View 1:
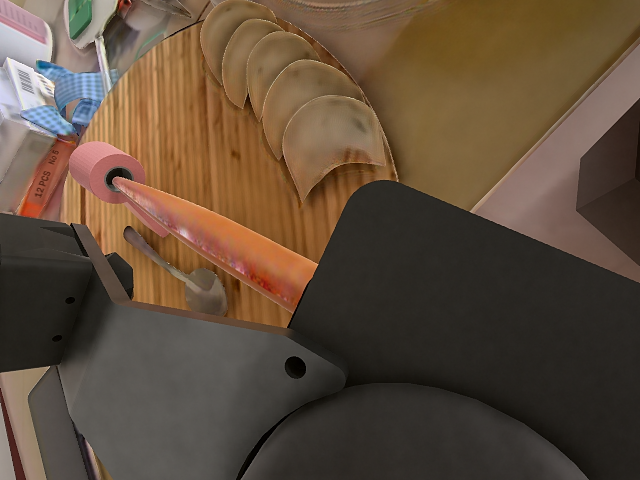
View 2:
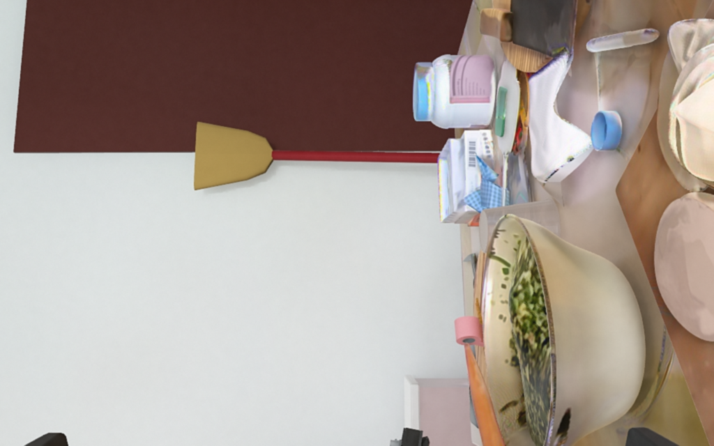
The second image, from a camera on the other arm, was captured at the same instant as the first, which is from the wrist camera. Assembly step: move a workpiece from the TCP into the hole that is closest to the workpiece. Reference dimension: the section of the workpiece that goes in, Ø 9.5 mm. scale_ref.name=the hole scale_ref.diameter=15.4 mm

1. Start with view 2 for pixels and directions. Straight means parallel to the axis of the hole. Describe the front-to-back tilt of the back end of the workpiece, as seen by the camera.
Leaning away from the camera
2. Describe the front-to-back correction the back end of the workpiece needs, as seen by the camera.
Leaning toward the camera
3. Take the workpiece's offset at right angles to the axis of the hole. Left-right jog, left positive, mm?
-3.9 mm
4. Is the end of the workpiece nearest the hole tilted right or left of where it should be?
left
